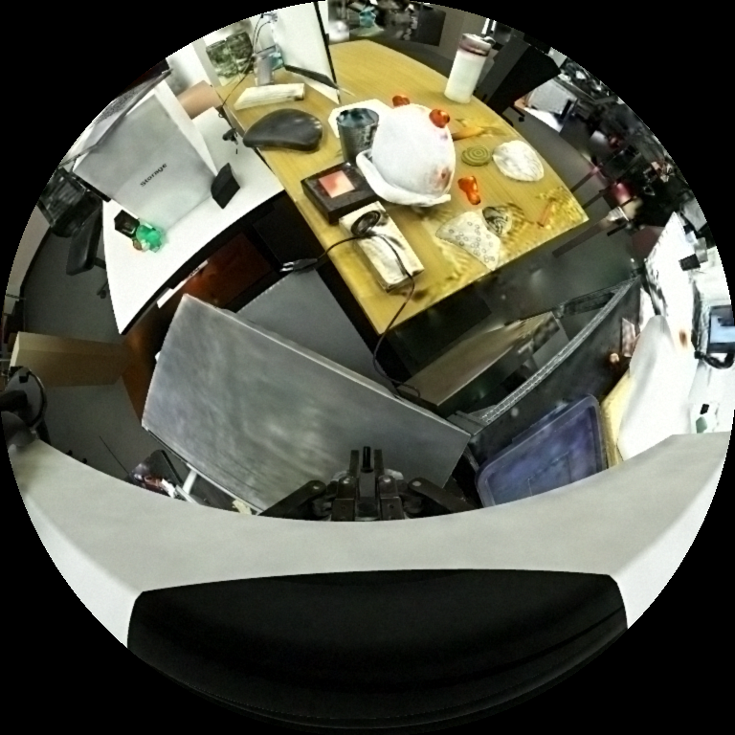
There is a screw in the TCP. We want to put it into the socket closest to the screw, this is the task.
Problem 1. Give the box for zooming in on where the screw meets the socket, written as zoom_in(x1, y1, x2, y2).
zoom_in(330, 440, 430, 540)
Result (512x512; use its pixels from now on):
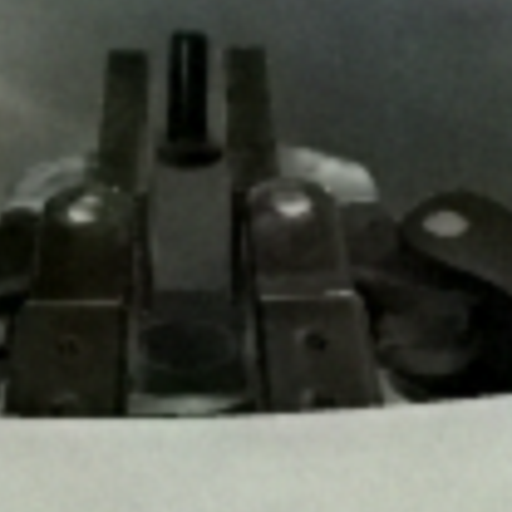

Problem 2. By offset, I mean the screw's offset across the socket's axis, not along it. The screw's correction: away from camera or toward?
Away from the camera.

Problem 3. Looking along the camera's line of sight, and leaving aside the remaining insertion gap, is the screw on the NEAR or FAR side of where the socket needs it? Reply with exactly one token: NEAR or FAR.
NEAR

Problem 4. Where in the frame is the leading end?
x=185, y=166

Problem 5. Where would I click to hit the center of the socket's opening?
x=183, y=343

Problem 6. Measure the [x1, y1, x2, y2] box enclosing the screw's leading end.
[149, 156, 222, 176]

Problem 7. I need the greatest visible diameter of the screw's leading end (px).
74 px

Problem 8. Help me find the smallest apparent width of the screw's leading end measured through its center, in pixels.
21 px

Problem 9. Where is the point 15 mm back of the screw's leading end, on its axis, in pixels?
x=187, y=74

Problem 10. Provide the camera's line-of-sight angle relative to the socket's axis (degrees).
60°

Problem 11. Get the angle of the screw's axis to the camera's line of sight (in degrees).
73°

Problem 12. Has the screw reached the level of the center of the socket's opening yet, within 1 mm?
no

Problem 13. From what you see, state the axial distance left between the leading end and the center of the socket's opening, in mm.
34.4 mm

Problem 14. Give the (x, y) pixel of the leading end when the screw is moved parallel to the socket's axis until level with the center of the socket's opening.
x=183, y=352
